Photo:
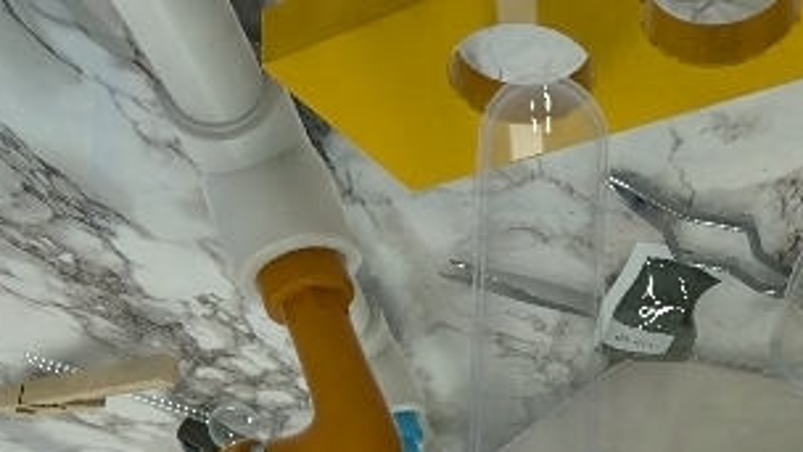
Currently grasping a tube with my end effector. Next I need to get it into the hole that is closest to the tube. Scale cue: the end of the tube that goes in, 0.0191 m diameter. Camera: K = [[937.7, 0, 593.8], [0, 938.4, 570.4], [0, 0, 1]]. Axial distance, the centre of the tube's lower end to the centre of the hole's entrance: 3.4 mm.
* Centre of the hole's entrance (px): (522, 77)
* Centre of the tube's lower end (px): (546, 78)
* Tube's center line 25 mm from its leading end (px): (540, 251)
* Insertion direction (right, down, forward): [0.00, -0.99, 0.16]
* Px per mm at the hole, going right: 6.5
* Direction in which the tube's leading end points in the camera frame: [0.04, -1.00, -0.07]
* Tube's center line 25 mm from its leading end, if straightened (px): (544, 236)
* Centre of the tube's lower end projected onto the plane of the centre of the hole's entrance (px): (546, 58)

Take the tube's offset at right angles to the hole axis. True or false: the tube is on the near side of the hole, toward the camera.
True

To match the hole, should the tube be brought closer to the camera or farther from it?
Farther

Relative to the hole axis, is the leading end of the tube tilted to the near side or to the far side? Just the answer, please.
Near side

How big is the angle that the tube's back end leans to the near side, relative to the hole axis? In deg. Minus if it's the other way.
-13.2

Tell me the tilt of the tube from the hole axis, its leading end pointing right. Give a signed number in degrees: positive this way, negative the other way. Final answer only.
1.2
